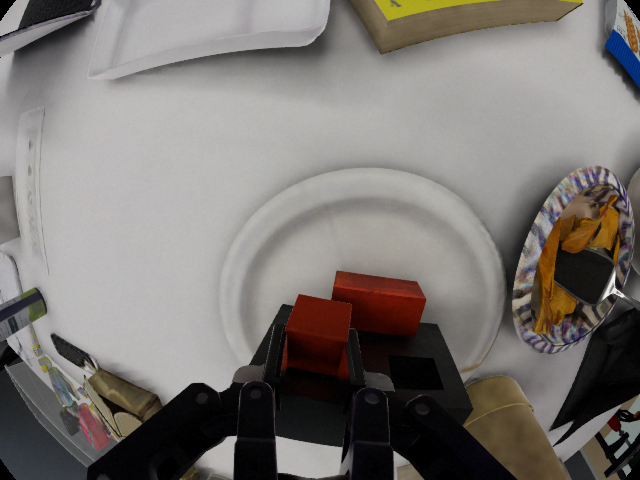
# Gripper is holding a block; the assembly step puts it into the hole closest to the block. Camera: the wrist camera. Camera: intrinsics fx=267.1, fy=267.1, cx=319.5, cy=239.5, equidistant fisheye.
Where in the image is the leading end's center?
(315, 352)

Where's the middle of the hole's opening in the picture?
(311, 360)

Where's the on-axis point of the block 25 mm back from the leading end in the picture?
(320, 320)

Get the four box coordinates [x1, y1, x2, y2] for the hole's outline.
[278, 340, 339, 382]

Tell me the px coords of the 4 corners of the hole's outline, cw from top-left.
(290, 340), (339, 349), (335, 382), (278, 372)

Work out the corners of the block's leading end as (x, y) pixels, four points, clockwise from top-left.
(295, 329), (343, 339), (338, 377), (283, 365)

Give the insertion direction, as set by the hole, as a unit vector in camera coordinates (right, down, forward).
[-0.10, 0.96, 0.27]

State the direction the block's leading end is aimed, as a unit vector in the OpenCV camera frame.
[-0.11, 0.89, 0.45]

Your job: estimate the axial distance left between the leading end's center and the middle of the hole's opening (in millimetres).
5 mm

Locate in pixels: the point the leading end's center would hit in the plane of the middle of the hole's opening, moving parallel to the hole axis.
(314, 359)

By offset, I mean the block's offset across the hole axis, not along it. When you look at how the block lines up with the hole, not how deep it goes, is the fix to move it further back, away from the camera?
No

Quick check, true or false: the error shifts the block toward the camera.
False

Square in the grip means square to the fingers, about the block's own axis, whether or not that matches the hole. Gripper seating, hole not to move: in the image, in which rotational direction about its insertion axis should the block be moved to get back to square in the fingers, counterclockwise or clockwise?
Counterclockwise

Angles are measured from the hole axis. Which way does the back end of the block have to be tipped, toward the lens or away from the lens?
Away from the lens

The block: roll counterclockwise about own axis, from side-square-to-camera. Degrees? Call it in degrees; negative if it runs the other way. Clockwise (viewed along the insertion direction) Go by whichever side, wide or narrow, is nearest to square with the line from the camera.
-4

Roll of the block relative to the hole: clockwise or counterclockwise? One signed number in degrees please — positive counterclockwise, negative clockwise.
-1

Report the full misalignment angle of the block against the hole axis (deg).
11°
